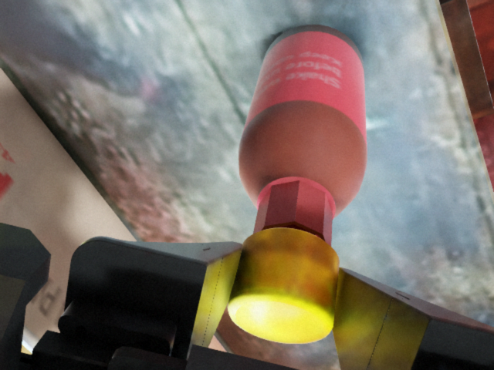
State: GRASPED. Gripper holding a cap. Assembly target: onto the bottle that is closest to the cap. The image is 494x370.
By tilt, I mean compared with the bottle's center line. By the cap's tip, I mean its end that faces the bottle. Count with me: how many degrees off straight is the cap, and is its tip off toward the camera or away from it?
12 degrees, toward the camera.
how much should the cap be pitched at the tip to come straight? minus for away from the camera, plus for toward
-12°
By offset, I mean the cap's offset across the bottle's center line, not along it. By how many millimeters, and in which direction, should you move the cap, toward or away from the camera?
4.2 mm away from the camera
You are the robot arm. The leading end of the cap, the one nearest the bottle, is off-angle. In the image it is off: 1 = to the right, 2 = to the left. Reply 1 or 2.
1
